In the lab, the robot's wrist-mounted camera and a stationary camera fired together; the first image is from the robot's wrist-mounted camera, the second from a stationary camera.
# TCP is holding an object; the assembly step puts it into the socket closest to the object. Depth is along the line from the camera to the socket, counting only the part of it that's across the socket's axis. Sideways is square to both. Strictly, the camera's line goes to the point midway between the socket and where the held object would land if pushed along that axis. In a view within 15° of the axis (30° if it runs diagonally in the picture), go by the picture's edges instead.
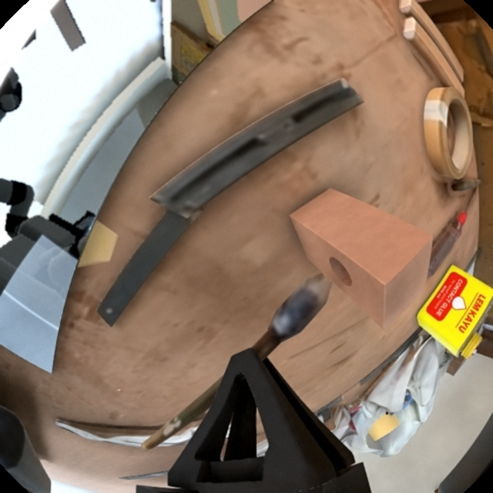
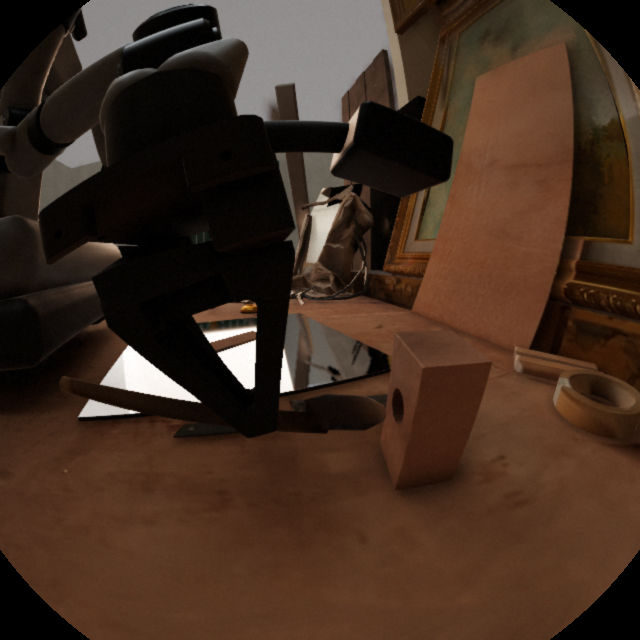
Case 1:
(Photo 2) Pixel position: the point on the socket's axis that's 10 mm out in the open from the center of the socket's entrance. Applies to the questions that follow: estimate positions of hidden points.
(379, 407)
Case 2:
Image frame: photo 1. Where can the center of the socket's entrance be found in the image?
(340, 271)
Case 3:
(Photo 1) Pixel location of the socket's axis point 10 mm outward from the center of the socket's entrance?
(326, 282)
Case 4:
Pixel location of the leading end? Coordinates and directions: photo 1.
(326, 278)
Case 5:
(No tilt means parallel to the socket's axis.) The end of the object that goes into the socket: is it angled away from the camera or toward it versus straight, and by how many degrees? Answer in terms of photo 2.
Away from the camera, 13°
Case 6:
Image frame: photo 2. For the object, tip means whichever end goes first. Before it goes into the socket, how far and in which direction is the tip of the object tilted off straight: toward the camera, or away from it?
13° away from the camera
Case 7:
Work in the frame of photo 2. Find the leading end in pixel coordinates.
(382, 413)
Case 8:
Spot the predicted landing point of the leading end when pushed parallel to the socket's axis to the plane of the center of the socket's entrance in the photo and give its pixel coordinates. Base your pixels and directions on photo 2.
(397, 412)
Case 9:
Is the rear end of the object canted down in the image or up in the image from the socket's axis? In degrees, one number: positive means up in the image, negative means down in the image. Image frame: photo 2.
4
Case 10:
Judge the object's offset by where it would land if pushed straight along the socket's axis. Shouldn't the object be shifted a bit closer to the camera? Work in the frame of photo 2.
Yes
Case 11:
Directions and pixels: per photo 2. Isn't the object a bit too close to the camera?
No
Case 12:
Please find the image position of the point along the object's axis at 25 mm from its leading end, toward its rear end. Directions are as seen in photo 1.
(295, 313)
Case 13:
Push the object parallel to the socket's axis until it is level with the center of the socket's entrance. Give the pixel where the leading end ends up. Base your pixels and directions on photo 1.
(337, 269)
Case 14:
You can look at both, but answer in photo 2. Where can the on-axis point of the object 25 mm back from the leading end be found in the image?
(336, 412)
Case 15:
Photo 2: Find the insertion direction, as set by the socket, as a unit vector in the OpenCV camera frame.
[1.00, -0.01, 0.03]
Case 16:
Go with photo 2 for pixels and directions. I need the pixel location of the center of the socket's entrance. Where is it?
(397, 406)
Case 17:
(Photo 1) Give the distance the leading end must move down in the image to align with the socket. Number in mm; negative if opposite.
1.9
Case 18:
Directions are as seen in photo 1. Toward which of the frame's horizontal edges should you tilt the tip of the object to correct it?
Toward the bottom edge
